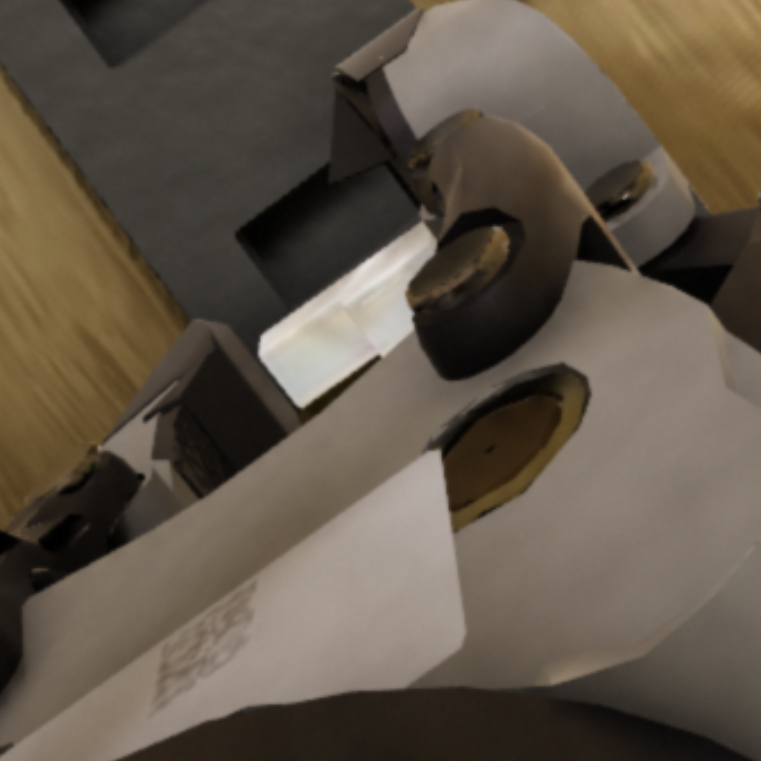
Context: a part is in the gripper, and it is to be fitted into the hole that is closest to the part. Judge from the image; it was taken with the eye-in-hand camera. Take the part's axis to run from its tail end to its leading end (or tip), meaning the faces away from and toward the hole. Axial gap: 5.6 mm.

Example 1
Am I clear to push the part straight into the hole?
Not yet. Swing the part's tail end 3° left and 10° up in the image, pivoting on its leading end. Shift the part 11.5 mm up in the image. Then slide it straight in.
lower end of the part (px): x=362, y=303
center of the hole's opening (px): x=355, y=205
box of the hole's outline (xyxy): [232, 95, 478, 316]
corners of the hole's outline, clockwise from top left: x=232, y=234, x=418, y=95, x=478, y=176, x=293, y=316
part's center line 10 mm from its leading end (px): x=365, y=335
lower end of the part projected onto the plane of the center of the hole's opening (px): x=364, y=294
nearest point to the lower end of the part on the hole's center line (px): x=354, y=211
